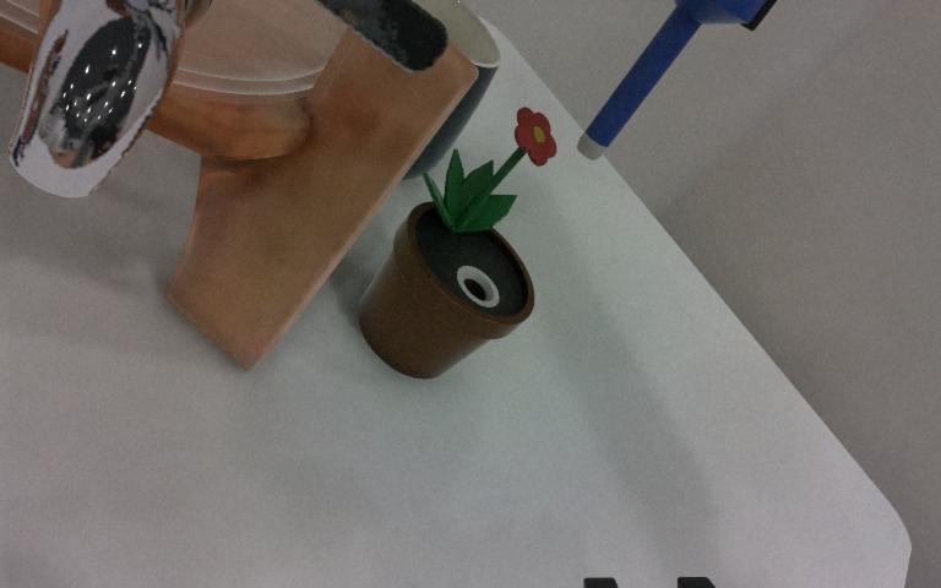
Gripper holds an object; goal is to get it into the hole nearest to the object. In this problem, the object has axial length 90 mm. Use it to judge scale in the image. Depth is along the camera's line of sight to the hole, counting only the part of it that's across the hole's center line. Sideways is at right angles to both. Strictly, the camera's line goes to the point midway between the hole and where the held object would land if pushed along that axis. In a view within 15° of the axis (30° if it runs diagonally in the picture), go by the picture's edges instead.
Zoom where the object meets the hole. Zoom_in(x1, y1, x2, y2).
zoom_in(420, 50, 750, 380)
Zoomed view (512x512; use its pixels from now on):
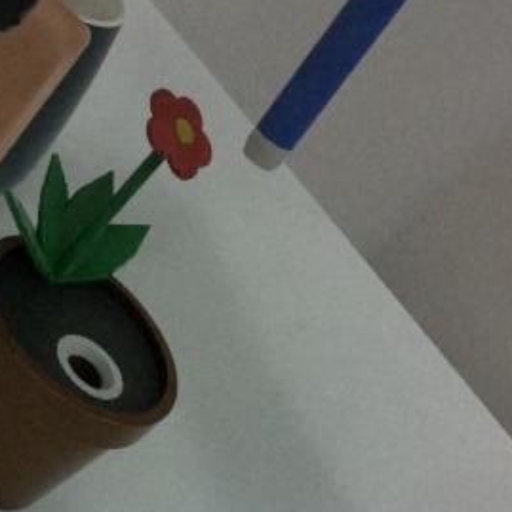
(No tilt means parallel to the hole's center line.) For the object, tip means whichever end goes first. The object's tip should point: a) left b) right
a
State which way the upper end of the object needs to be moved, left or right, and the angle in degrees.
Right, 7 degrees
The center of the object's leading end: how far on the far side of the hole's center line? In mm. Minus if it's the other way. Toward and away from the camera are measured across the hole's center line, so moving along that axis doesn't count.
8
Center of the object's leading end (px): (257, 159)
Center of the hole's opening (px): (90, 366)
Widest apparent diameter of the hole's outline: 56 px
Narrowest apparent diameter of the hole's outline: 30 px
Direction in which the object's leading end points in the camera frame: [-0.49, 0.67, 0.55]
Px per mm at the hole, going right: 3.7
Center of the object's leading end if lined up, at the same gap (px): (267, 185)
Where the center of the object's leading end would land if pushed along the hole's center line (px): (85, 339)
